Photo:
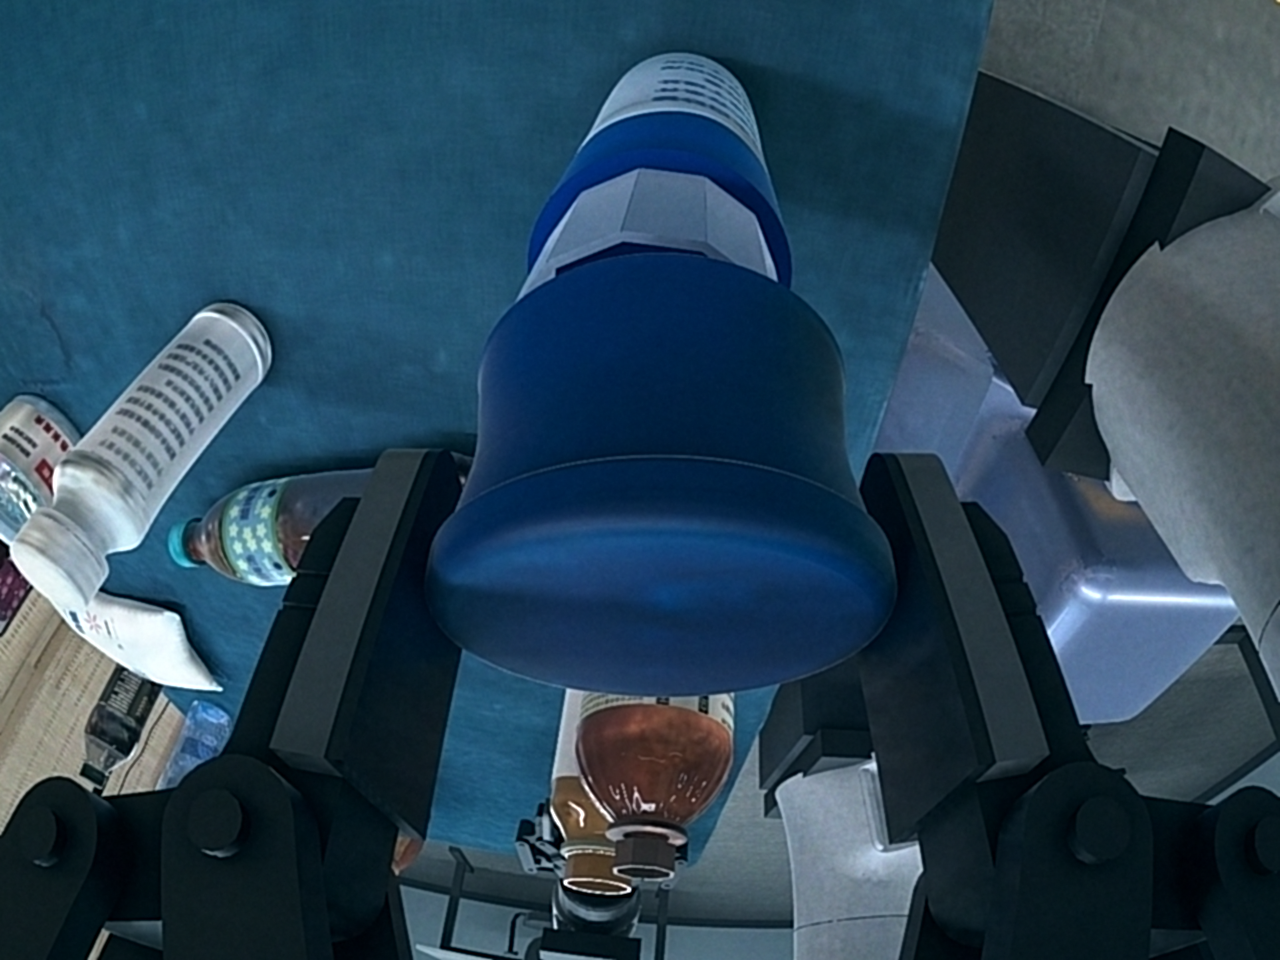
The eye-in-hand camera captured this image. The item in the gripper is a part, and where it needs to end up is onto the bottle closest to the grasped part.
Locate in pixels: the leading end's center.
(661, 398)
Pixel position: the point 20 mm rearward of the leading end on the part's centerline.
(661, 536)
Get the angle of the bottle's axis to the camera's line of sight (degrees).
33
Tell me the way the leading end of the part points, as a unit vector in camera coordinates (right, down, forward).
[0.02, -0.83, 0.56]
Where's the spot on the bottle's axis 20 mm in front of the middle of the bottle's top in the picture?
(633, 464)
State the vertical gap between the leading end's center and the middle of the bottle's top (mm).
6.8
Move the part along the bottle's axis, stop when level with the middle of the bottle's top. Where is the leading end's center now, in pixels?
(664, 369)
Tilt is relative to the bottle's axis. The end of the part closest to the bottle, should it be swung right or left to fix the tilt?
It should be swung right.
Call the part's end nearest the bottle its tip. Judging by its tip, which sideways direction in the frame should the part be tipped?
Right
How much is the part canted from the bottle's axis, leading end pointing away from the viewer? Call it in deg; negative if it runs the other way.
-13
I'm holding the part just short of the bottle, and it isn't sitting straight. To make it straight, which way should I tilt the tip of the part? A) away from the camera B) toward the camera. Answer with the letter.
A
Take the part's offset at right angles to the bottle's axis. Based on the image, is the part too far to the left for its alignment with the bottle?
No
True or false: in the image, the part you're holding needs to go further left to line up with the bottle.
True
